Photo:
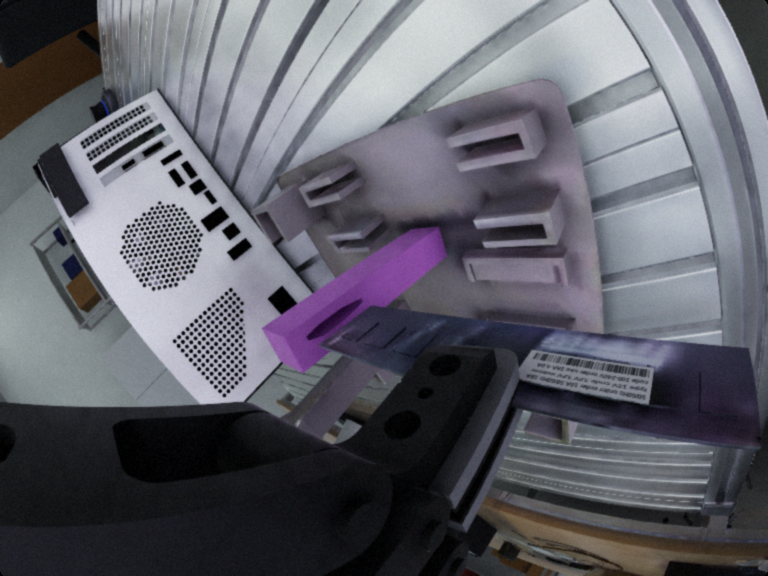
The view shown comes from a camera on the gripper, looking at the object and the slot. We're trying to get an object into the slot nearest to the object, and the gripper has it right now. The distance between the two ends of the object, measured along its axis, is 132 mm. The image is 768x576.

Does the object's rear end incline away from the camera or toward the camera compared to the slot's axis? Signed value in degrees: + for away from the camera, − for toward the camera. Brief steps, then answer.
If it were straight, the object would be seen about 39° from end-on
It's seen about 38° from end-on
Its rear end leans 39 - 38 = 1° toward the camera, so its leading end points away from the camera
Answer: -1
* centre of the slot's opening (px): (336, 318)
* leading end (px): (346, 325)
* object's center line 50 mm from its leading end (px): (451, 348)
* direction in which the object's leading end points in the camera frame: [-0.69, -0.06, 0.72]
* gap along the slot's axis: 7.7 mm
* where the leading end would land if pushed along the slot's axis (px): (335, 322)
